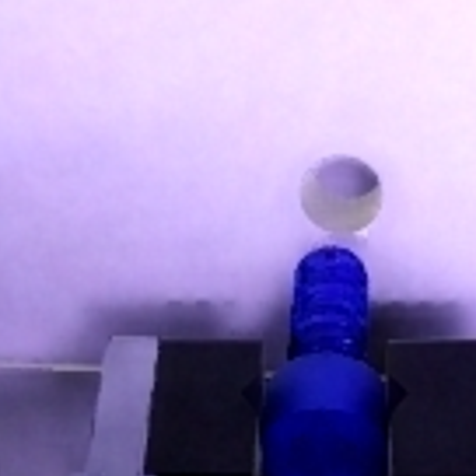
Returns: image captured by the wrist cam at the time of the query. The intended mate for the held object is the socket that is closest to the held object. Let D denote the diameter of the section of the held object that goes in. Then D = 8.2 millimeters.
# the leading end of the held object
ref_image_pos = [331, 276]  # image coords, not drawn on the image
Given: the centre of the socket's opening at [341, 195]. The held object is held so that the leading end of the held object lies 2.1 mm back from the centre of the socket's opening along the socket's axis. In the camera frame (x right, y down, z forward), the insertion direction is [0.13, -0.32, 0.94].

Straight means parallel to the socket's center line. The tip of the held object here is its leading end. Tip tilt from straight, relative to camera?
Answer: 16° toward the camera.

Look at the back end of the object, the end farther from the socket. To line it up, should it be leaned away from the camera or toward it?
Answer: Toward it

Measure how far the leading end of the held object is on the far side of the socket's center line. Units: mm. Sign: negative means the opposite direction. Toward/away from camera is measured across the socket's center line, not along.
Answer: 9

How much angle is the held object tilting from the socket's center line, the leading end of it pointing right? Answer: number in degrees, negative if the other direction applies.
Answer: -6

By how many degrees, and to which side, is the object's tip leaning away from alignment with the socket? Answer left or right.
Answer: 6 degrees, left
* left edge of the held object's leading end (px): [295, 270]
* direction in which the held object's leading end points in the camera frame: [0.07, -0.58, 0.81]
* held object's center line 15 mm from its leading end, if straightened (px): [320, 327]
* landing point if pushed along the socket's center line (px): [333, 269]
